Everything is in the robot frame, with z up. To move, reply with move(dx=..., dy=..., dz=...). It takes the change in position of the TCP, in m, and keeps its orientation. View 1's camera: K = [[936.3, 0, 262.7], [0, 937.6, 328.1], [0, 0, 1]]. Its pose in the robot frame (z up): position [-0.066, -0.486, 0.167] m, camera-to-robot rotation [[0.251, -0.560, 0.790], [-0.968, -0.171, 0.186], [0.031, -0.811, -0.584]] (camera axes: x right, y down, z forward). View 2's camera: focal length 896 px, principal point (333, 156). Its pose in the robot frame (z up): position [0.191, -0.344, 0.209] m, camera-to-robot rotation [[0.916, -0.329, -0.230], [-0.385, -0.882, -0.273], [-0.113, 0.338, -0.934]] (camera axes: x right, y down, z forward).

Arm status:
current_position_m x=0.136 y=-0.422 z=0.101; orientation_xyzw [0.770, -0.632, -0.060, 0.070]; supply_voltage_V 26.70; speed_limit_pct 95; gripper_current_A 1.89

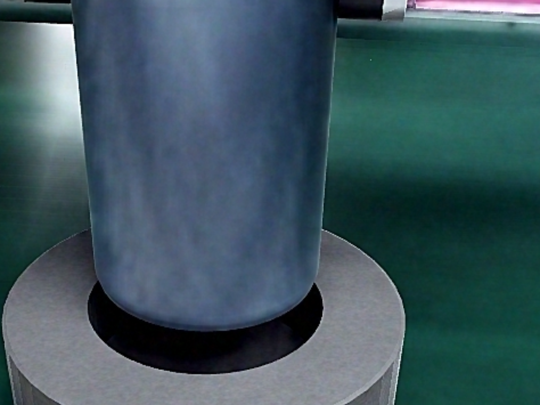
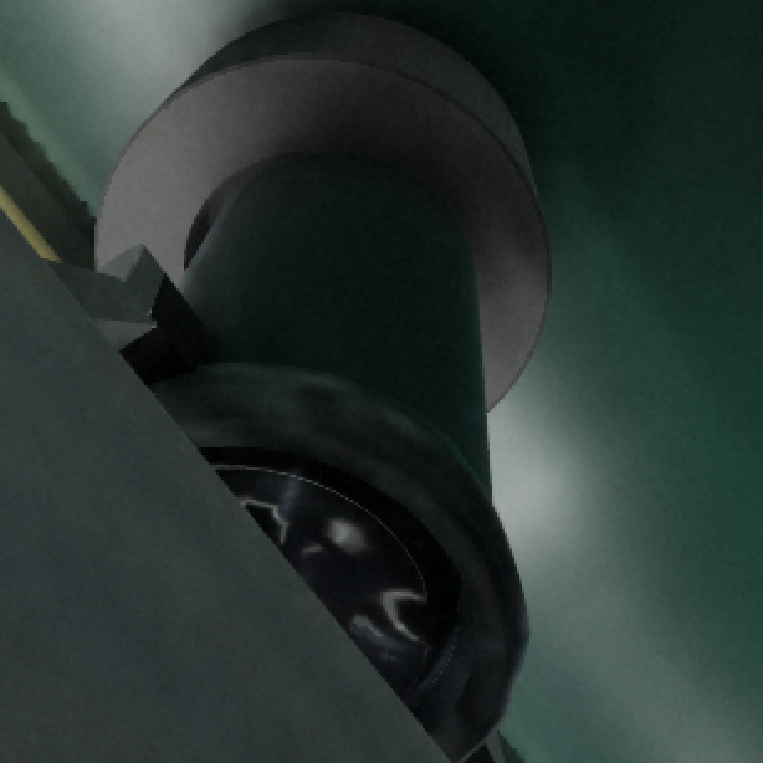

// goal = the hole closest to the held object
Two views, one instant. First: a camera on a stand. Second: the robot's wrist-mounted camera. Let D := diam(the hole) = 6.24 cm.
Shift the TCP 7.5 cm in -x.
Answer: move(dx=-0.075, dy=0.000, dz=0.000)

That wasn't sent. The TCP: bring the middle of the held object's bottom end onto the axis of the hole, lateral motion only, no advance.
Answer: move(dx=-0.007, dy=-0.002, dz=0.000)
